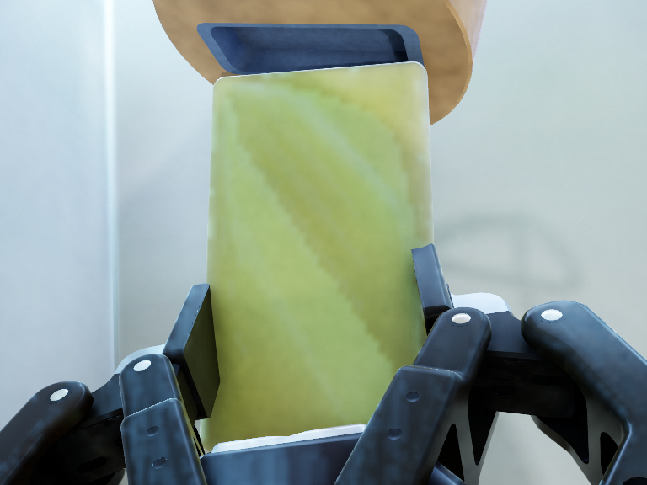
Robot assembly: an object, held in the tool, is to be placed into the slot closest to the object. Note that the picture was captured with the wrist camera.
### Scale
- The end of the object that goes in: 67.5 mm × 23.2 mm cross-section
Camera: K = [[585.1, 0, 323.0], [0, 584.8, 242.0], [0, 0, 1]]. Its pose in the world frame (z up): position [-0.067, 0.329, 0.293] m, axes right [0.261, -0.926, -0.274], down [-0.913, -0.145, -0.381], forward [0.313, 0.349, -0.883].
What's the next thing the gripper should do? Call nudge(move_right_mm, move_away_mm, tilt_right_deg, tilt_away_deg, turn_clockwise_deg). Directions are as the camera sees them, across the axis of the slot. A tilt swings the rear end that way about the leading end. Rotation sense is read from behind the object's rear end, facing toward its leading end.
nudge(-6.9, 4.2, -17, -4, -9)
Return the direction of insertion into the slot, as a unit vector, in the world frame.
[1.00, 0.00, 0.00]
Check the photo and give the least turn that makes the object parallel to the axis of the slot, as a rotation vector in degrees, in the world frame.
[0, 12, -13]
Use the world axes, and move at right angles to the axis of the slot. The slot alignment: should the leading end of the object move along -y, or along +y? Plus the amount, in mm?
+y, 8 mm
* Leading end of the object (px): [321, 81]
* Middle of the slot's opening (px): [308, 52]
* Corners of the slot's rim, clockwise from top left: [205, 26], [400, 28], [412, 79], [235, 71]
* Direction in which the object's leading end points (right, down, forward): [0.00, -0.98, 0.20]
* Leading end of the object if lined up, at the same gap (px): [298, 80]
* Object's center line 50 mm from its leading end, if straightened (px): [276, 219]
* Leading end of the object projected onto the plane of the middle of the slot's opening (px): [330, 52]
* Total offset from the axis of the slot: 8 mm
